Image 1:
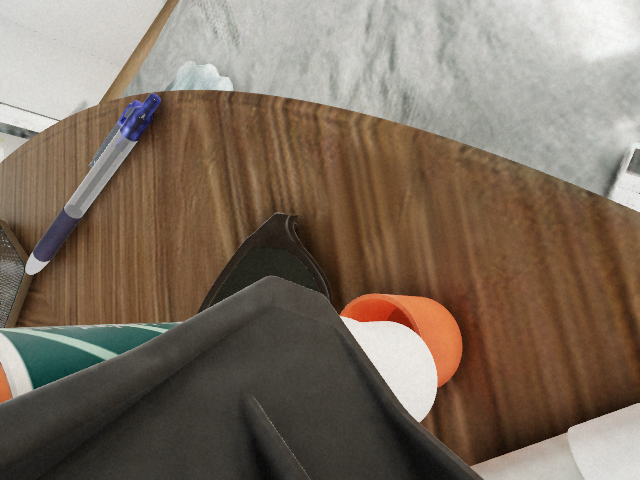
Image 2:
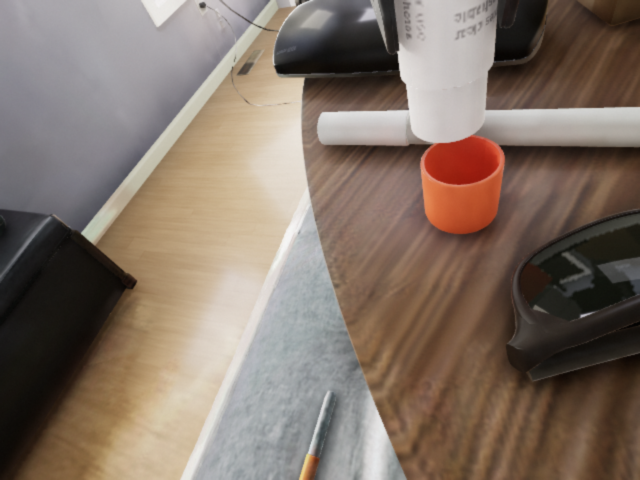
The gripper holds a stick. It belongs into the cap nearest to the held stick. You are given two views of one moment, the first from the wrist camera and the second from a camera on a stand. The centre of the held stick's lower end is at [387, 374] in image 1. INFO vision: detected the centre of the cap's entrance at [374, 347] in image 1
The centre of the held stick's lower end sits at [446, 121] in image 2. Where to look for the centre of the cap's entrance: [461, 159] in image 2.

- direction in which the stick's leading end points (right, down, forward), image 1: [0.60, 0.10, 0.80]
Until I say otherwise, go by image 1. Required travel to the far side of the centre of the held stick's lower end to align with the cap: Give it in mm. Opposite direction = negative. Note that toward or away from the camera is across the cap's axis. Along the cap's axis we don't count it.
8
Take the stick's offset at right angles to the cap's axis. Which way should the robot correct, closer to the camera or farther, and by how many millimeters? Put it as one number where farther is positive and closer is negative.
+8 mm
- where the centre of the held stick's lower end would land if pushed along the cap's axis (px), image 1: [407, 371]
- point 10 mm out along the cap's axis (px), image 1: [351, 349]
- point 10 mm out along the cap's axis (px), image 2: [461, 135]
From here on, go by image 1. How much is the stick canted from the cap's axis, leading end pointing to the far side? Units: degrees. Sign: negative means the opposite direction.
1
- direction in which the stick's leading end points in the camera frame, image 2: [0.27, 0.63, 0.73]
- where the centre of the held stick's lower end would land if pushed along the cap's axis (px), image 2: [447, 142]
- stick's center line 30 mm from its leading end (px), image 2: [444, 28]
